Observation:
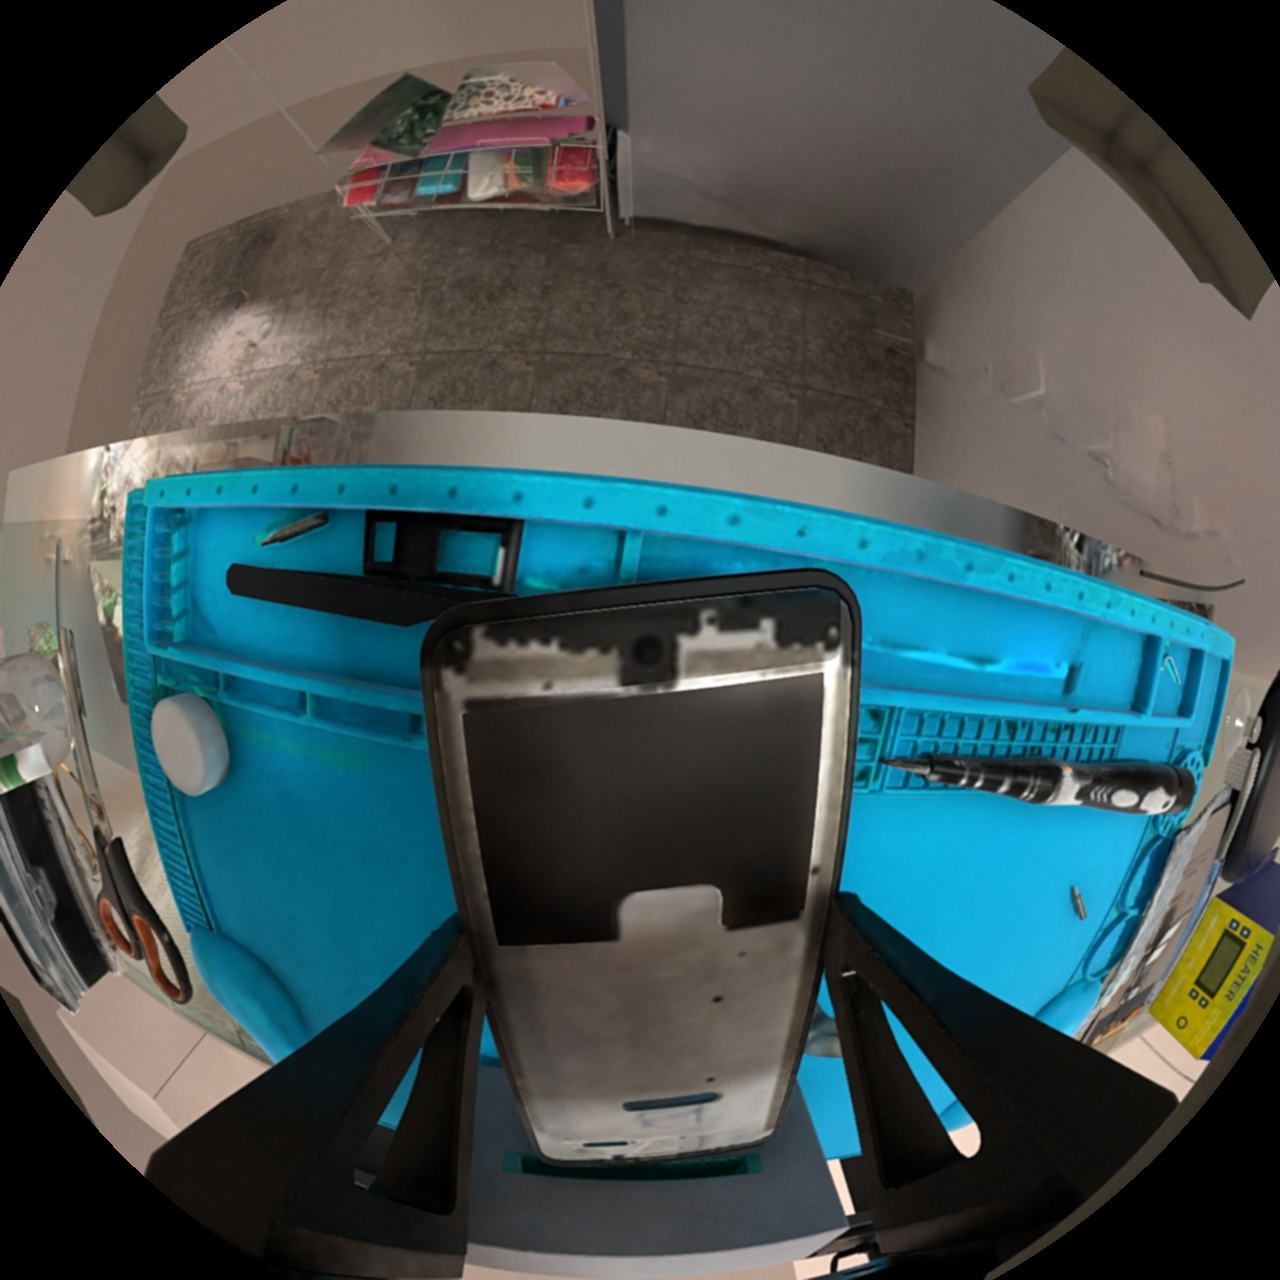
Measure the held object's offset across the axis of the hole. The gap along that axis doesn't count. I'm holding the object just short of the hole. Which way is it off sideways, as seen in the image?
Right.
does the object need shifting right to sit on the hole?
no
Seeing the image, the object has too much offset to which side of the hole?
The right
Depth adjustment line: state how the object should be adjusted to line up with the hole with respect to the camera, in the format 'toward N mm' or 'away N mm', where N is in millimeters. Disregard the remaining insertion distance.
toward 4.3 mm
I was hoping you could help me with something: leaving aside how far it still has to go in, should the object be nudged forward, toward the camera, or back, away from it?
forward
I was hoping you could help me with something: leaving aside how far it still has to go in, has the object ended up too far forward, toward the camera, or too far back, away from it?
back
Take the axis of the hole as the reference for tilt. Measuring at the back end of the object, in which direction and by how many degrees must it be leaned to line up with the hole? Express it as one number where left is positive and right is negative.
-9.1°
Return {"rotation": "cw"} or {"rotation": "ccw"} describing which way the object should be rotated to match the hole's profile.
{"rotation": "cw"}
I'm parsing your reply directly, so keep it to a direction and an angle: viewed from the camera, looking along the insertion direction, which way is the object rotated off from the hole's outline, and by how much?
counterclockwise 1.7°
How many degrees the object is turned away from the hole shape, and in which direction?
1.7° counterclockwise
